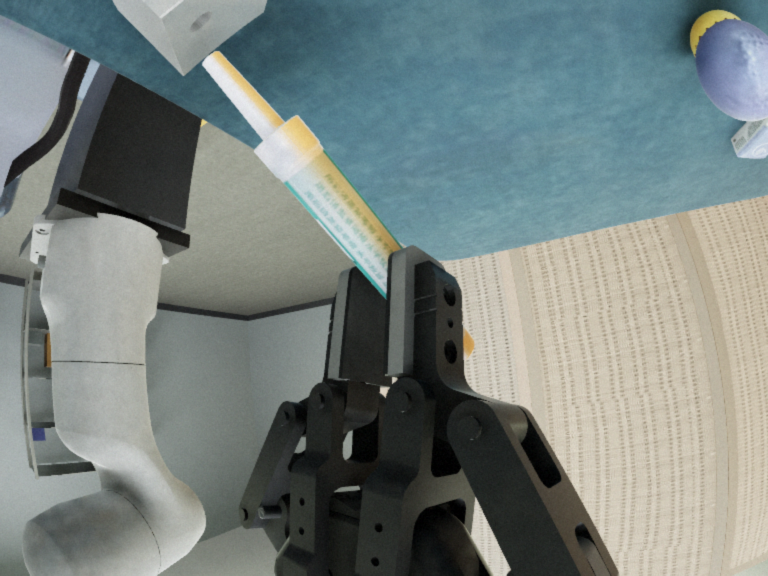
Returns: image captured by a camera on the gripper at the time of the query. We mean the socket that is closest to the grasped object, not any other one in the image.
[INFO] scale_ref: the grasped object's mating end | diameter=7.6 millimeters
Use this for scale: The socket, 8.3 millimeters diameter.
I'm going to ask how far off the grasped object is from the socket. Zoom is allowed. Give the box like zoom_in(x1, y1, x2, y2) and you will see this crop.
zoom_in(130, 0, 290, 160)
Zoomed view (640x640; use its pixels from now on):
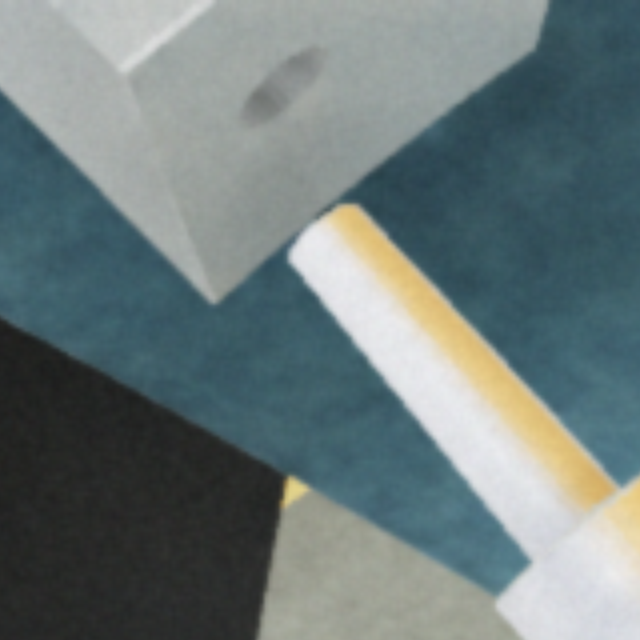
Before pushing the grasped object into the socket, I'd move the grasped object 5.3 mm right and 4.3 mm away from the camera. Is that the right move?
Not yet. Tilt the grasped object's rear end 3 deg right and 3 deg away from the camera, pivoting on its leading end. Then make that move, and guide it straight in.
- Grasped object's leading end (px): (322, 232)
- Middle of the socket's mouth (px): (283, 87)
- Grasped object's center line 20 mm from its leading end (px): (491, 426)
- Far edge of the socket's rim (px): (295, 101)
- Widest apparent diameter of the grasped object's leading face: 88 px
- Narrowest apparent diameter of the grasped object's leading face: 26 px
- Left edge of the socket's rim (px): (241, 126)
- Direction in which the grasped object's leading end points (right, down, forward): [-0.58, -0.67, -0.46]
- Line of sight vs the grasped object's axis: 71 deg
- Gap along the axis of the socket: 12.7 mm
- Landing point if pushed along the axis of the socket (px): (214, 124)
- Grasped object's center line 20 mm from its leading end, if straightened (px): (504, 418)
